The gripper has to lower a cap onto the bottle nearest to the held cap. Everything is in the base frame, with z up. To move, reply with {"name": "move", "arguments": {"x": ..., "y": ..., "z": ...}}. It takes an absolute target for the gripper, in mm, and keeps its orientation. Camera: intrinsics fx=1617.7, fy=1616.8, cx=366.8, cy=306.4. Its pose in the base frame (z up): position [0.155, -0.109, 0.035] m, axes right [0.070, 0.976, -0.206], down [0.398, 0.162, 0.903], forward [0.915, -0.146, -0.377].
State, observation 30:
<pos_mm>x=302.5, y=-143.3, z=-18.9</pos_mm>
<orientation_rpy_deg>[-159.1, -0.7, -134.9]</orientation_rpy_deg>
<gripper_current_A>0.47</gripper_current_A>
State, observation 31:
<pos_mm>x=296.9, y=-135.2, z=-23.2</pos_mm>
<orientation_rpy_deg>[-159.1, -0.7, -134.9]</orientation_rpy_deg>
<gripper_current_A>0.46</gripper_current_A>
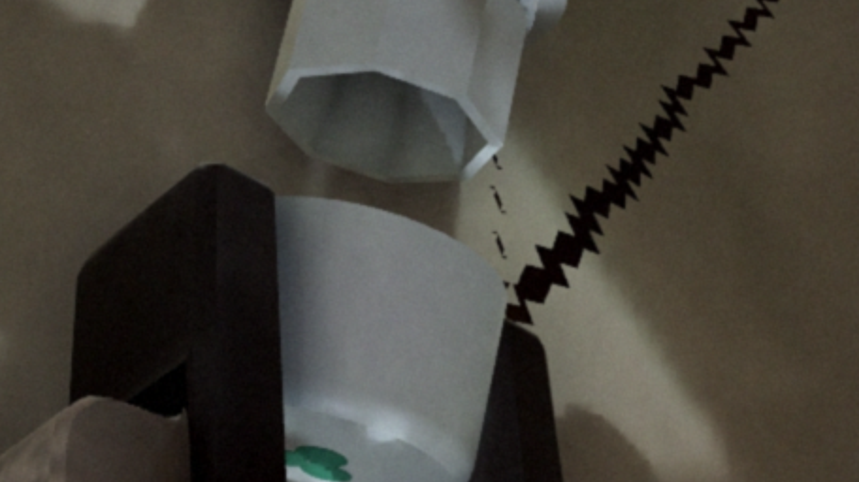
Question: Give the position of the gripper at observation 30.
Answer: x=302.5, y=-143.3, z=-18.9
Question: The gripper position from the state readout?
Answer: x=296.9, y=-135.2, z=-23.2
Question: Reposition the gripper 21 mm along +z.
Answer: {"name": "move", "arguments": {"x": 296.9, "y": -135.2, "z": -2.2}}
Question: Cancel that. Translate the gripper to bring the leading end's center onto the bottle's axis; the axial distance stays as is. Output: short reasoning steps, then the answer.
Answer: Now at x=296.9, y=-135.2, z=-23.2
Move by x=2.3, y=-1.0, z=0.0
x: 296.9 + 2.3 = 299.2
y: -135.2 - 1.0 = -136.2
z: -23.2 + 0.0 = -23.2
So: {"name": "move", "arguments": {"x": 299.2, "y": -136.2, "z": -23.2}}
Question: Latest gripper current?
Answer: 0.46 A
